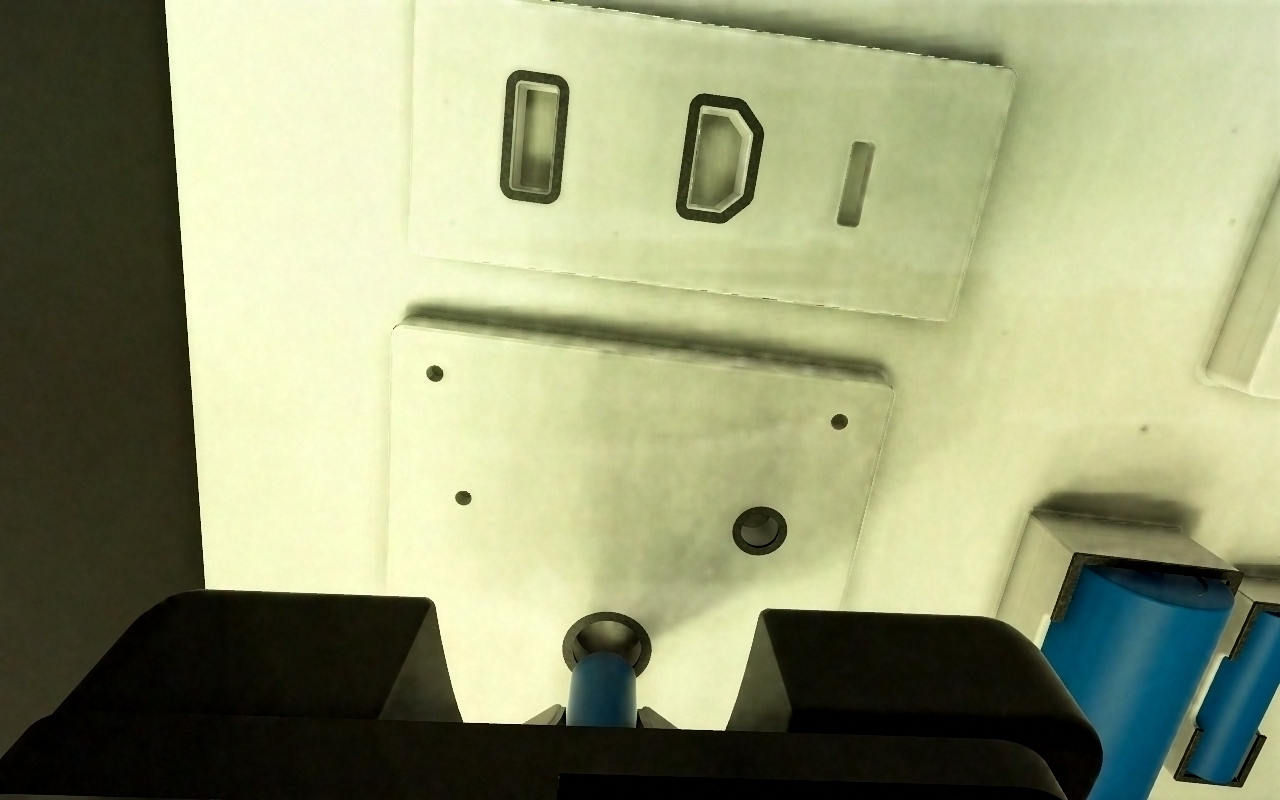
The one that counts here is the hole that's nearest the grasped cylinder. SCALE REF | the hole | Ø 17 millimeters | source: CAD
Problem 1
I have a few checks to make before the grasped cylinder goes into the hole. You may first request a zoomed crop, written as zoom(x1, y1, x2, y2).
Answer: zoom(530, 570, 710, 750)
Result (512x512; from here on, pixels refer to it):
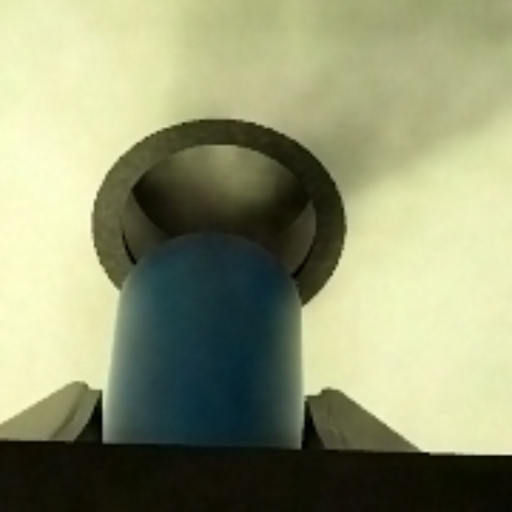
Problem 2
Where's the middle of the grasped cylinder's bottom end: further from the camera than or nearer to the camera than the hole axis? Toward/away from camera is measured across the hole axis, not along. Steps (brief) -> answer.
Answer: Leading end at (209, 313), hole at (218, 228)
Gap along the axis ≈ 4.2 mm
Pushed straight in, it lands at (211, 280)
Its miss has a component of 52.6 px further from the camera
Scale that way ≈ 9.49 px/mm
Offset = 52.6 / 9.49 = 5.5 mm
=> Further
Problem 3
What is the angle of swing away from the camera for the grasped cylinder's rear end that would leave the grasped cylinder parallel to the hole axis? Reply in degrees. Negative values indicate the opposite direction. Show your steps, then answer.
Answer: Leading end at (209, 313)
10 mm back along its center line: (205, 382)
If it were straight, that would be at (203, 396)
The difference has a component of 13.4 px nearer to the camera
At about 9.97 px/mm, that's 13.4 / 9.97 = 1.3 mm
Its rear end leans asin(1.3 / 10) = 7° that way, so its leading end points further from the camera
=> 7
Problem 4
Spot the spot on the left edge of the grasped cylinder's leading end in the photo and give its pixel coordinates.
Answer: (116, 308)
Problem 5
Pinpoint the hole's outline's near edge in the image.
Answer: (224, 144)
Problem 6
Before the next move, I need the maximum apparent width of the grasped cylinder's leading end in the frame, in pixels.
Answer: 185
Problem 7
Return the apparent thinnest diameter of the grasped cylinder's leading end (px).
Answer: 167
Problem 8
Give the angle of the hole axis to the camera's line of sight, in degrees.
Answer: 38
